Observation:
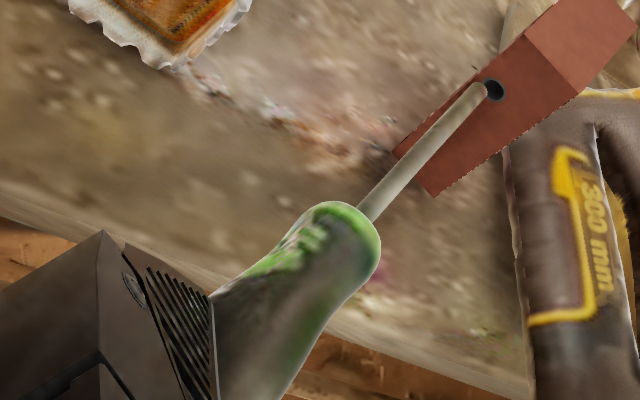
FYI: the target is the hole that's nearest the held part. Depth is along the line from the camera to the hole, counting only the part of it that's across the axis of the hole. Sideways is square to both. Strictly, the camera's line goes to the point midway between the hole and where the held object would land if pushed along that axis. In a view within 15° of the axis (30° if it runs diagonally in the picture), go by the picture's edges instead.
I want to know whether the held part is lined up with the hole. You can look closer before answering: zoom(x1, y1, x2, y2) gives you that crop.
zoom(430, 50, 530, 150)
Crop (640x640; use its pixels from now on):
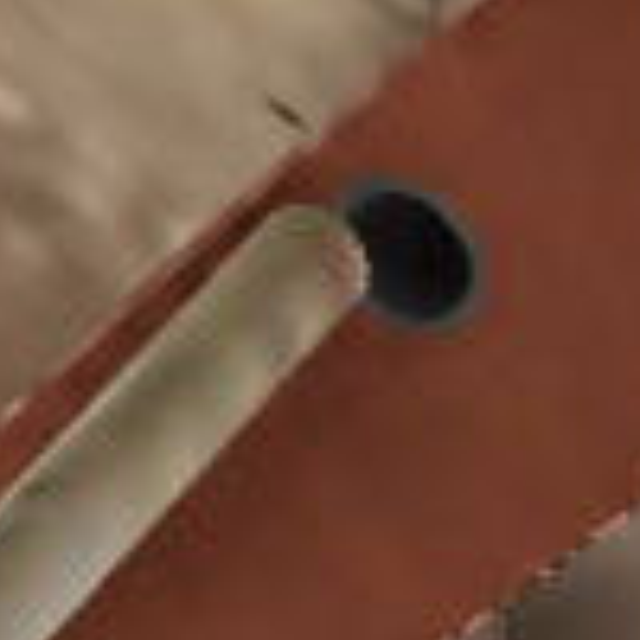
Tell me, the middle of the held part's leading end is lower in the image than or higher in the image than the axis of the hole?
Higher
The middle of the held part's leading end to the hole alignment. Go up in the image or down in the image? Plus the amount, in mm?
3 mm down
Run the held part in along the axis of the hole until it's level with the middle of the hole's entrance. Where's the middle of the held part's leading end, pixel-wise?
[338, 234]
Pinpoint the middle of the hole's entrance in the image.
[406, 255]
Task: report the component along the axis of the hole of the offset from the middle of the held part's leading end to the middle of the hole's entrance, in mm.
2
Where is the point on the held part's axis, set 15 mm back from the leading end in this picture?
[163, 409]
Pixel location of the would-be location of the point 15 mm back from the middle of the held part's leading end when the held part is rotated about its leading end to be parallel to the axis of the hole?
[157, 408]
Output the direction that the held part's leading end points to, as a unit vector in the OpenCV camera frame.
[0.60, -0.56, 0.58]
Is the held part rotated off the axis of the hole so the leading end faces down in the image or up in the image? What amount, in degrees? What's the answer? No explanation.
0.8° up
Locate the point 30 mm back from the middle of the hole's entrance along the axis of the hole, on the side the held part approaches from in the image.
[72, 585]
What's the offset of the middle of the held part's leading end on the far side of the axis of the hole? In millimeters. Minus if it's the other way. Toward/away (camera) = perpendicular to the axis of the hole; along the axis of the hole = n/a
+2
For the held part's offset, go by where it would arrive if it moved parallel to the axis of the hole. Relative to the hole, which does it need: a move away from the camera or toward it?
toward
